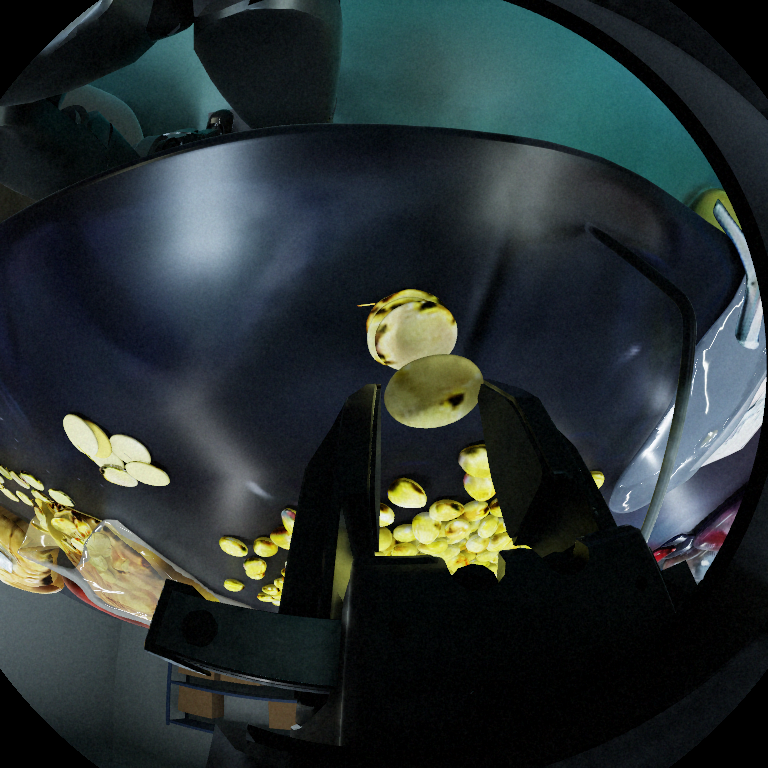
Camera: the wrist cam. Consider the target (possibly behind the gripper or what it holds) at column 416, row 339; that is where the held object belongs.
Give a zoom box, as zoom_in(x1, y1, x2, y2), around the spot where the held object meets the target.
zoom_in(330, 260, 520, 450)
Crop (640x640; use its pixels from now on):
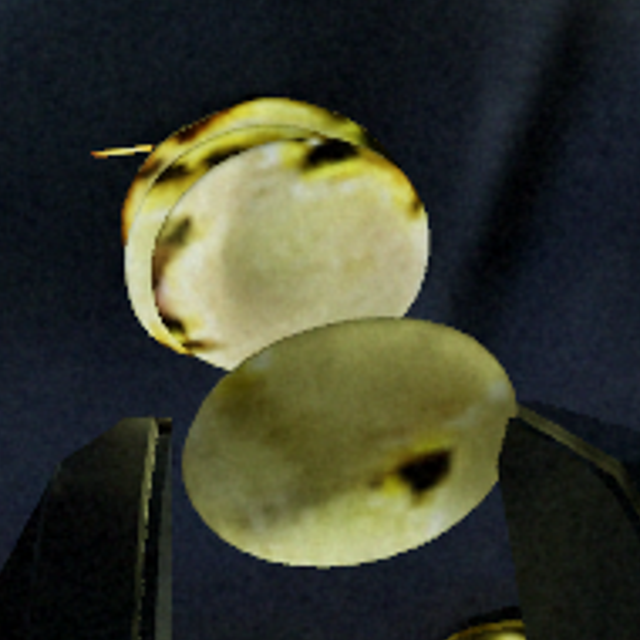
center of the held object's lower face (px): (349, 438)
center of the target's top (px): (292, 268)
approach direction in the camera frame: [-0.10, -0.64, 0.76]
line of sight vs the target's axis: 34°
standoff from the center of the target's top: 30 mm
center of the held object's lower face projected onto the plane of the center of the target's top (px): (294, 271)
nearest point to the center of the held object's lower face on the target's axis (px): (347, 435)

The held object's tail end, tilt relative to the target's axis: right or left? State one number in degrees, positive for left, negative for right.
1

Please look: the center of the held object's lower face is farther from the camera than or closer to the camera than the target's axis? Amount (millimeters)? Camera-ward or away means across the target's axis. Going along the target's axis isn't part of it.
0 mm

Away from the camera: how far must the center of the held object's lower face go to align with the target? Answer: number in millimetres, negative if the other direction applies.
0

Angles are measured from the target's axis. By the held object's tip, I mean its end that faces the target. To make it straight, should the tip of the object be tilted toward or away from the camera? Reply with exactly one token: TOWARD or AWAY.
AWAY

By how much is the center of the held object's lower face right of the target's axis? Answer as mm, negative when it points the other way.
0
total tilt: 4°
